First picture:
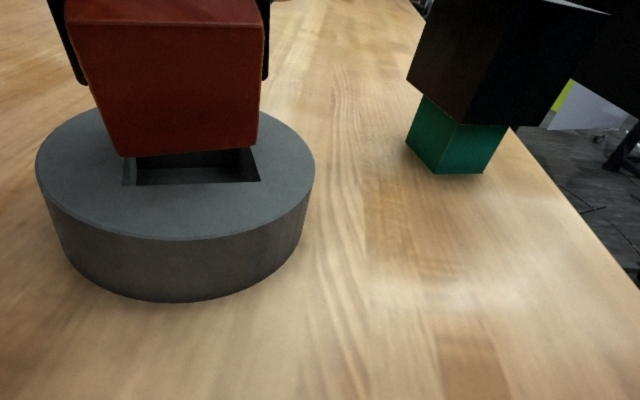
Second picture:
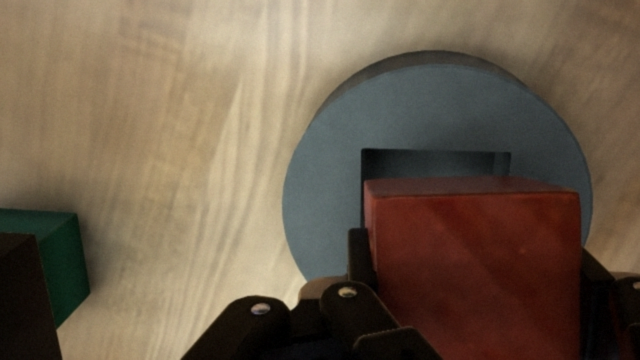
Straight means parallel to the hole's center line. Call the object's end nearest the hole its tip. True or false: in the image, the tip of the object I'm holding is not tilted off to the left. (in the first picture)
True

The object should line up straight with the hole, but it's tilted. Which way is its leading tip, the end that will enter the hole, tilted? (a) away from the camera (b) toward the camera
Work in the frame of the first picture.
a

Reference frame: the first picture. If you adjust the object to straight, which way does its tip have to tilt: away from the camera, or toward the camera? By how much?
Toward the camera, 16 degrees

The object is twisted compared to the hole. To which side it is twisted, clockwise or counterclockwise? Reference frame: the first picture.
Counterclockwise

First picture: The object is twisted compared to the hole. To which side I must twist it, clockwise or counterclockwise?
Clockwise

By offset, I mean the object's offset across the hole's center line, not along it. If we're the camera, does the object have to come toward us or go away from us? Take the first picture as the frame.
toward us

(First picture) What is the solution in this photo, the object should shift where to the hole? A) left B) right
B

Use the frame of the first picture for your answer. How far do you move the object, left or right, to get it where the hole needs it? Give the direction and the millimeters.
2 mm right
